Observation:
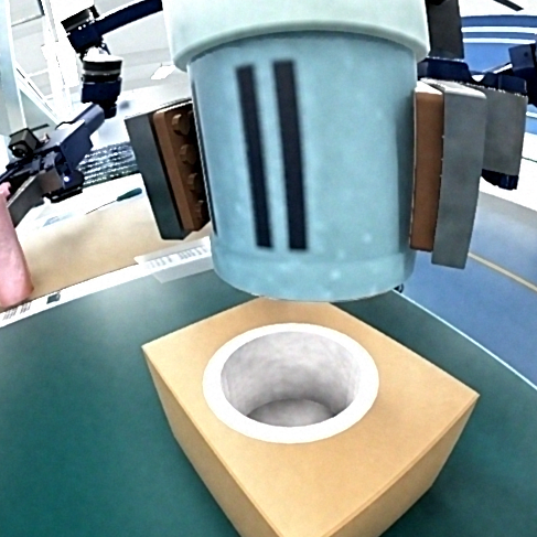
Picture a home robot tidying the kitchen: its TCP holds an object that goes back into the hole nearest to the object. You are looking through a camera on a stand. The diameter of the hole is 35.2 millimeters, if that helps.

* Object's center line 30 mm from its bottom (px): (302, 71)
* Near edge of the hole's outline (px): (287, 427)
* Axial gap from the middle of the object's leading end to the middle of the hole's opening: 33.9 mm
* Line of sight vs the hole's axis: 49°
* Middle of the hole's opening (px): (290, 371)
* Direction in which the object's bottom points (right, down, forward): [0.12, 0.79, 0.60]
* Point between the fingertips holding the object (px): (290, 167)
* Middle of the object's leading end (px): (313, 254)
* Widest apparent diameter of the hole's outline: 143 px
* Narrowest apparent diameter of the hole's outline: 96 px
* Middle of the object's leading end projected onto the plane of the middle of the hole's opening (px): (311, 398)
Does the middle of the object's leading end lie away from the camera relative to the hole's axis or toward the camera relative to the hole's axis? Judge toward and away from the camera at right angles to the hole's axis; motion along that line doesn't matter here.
Toward
